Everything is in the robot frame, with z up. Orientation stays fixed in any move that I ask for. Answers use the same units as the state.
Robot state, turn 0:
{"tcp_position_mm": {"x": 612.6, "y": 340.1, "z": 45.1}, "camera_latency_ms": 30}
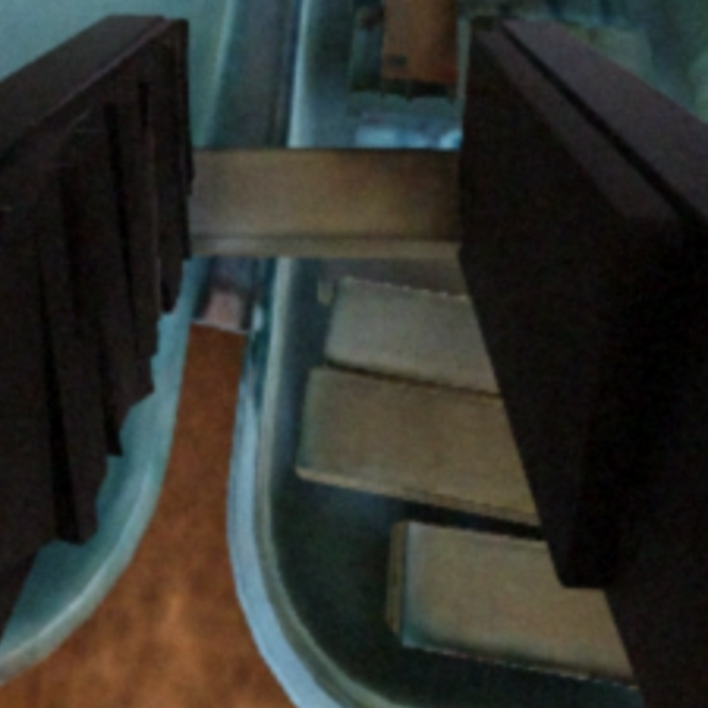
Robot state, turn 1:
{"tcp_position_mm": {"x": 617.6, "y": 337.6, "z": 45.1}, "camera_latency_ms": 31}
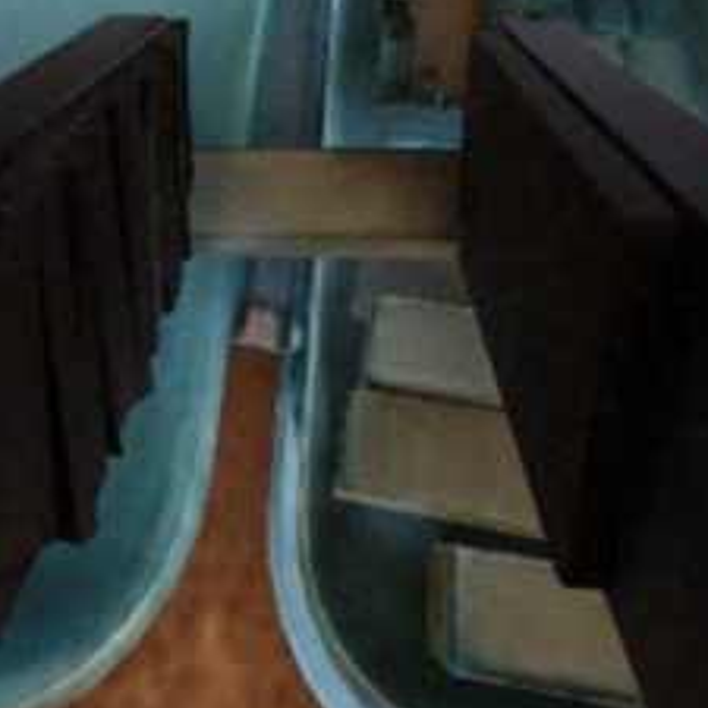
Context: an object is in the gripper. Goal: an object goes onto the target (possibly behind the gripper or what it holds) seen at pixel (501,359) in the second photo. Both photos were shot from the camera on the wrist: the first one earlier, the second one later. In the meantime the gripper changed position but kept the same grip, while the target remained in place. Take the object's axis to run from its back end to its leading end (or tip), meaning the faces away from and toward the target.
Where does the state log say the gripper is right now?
{"x": 617.6, "y": 337.6, "z": 45.1}

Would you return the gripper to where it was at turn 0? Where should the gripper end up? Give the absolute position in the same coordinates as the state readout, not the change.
{"x": 612.6, "y": 340.1, "z": 45.1}

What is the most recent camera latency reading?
31 ms
